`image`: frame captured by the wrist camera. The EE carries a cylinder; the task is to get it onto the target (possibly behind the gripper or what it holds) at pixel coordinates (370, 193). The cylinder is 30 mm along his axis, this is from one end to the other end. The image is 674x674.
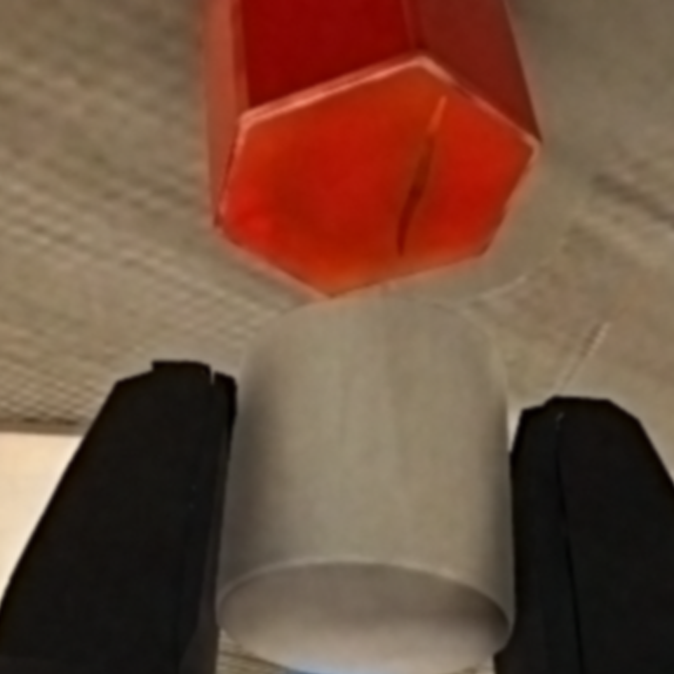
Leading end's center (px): (370, 375)
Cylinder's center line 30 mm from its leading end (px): (360, 628)
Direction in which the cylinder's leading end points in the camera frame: [0.12, -0.82, 0.56]
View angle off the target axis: 49°
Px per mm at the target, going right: 8.3
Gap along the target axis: 25.0 mm
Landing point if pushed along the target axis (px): (347, 205)
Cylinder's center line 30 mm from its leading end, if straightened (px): (405, 632)
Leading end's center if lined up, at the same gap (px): (395, 364)
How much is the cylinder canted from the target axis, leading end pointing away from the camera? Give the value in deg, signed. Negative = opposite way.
+3
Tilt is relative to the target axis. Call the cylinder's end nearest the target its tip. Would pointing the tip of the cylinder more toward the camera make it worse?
No
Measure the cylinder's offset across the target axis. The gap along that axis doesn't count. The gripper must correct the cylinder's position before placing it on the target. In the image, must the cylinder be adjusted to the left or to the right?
To the right
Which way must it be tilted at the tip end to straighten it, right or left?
left
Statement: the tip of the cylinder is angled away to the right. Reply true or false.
true
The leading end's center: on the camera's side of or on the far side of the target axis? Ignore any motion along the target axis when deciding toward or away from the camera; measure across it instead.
Far side
